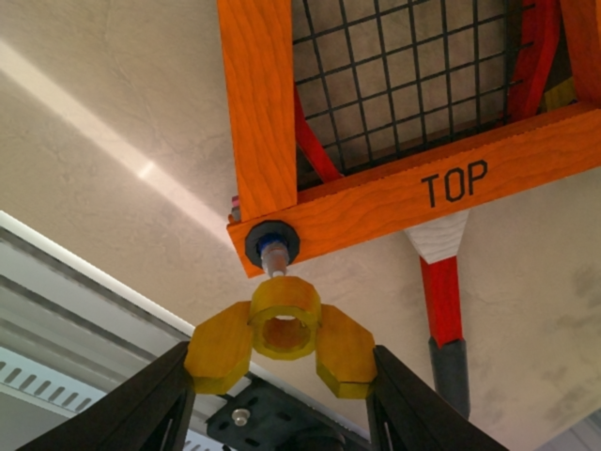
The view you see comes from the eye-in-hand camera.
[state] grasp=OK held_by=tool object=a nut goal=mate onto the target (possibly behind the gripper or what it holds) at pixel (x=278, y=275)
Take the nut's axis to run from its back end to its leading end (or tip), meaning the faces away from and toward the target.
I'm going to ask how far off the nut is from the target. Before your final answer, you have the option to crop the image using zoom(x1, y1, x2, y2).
zoom(180, 200, 400, 420)
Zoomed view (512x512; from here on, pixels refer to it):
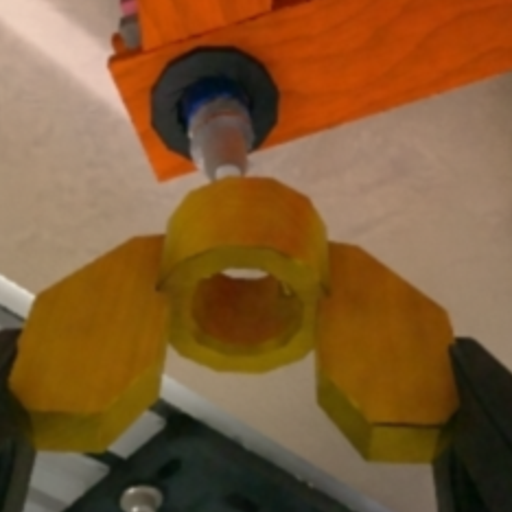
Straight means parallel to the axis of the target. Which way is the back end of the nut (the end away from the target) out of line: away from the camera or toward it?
Away from the camera
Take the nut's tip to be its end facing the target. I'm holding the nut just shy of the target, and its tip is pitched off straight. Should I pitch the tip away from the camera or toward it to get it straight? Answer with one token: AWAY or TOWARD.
AWAY
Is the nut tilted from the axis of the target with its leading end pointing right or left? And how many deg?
9° right
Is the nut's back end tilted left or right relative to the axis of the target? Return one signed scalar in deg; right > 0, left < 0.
-9
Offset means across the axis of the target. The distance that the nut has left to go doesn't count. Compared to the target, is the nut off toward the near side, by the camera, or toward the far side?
Toward the near side, 6.2 mm.
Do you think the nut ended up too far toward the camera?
Yes
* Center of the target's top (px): [228, 176]
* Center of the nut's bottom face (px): [246, 237]
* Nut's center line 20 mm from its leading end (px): [240, 353]
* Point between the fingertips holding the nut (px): [241, 371]
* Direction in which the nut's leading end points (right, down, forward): [0.00, -0.48, 0.88]
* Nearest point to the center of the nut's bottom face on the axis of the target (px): [245, 273]
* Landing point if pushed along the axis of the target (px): [229, 145]
